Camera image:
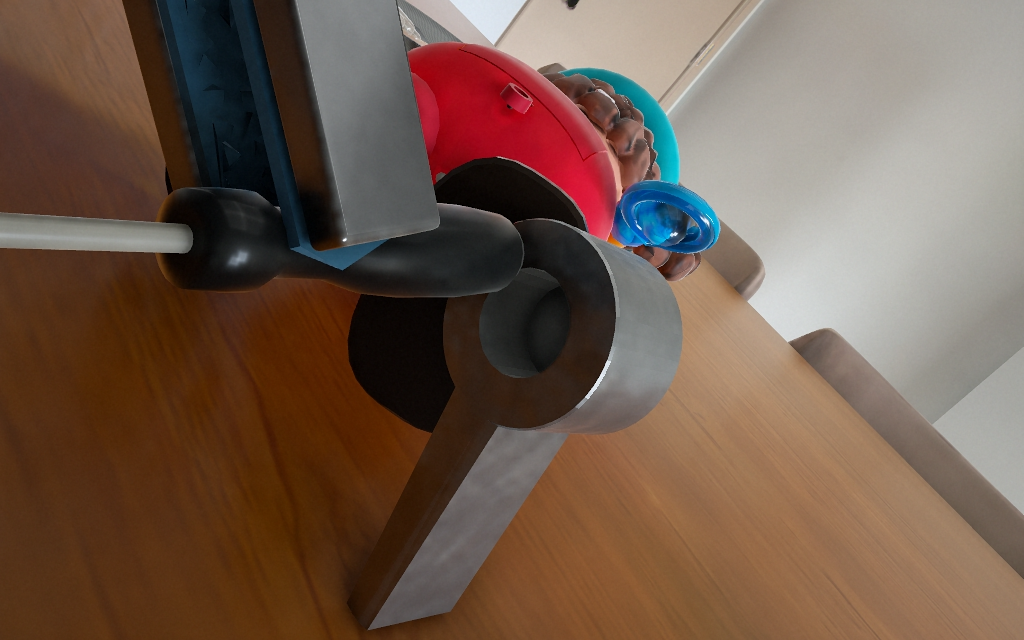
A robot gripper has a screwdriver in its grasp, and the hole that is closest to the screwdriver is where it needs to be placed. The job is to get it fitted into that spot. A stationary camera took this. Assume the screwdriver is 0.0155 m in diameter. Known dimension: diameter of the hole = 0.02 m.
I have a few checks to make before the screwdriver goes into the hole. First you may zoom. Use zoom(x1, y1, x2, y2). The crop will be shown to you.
zoom(310, 40, 740, 470)
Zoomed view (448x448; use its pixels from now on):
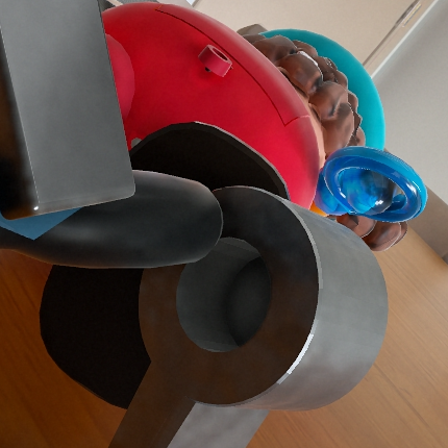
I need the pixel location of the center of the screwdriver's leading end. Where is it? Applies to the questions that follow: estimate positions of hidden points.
[198, 222]
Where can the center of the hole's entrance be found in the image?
[221, 294]
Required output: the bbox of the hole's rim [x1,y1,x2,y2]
[176, 237, 270, 351]
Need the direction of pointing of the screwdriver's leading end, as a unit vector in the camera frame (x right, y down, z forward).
[0.55, -0.04, 0.83]
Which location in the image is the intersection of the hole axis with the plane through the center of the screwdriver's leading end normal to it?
[216, 293]
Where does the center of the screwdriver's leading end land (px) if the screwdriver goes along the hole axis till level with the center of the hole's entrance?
[204, 224]
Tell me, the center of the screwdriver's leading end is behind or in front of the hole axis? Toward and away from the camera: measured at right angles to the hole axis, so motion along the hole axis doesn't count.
behind
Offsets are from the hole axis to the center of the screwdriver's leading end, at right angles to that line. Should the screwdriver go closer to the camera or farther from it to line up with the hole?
Closer
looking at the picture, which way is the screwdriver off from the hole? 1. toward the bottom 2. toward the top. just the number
2
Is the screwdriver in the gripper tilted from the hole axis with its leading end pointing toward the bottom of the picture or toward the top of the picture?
up
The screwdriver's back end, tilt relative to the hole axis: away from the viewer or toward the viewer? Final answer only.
toward
